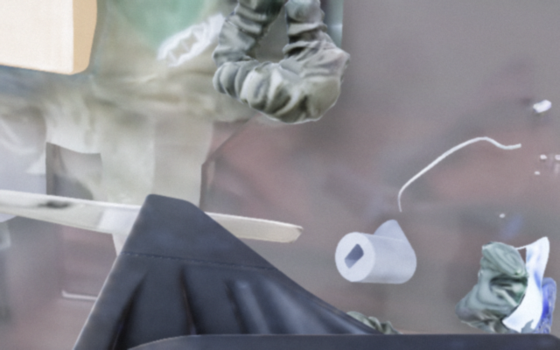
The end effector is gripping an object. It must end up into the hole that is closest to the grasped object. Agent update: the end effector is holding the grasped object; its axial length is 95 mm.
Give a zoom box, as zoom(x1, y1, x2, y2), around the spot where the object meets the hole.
zoom(200, 140, 410, 350)
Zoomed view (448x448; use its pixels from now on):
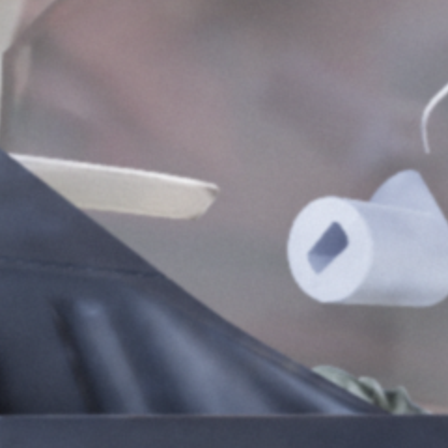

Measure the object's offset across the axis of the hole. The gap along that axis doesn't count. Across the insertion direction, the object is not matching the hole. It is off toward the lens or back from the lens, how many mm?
Back from the lens, 3 mm.

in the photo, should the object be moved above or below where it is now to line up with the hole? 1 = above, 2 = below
2

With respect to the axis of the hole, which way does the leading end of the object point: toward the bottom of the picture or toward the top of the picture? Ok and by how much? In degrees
Up, 1.4 deg

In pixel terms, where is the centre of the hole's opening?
[327, 248]

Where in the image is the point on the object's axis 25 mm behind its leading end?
[74, 186]

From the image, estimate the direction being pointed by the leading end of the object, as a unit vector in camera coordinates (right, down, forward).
[0.74, 0.18, 0.65]

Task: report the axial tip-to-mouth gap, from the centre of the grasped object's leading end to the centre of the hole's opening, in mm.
25 mm

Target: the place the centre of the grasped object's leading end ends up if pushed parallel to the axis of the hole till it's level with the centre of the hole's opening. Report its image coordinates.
[317, 216]

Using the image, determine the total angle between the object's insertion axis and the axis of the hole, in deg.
1.4 deg
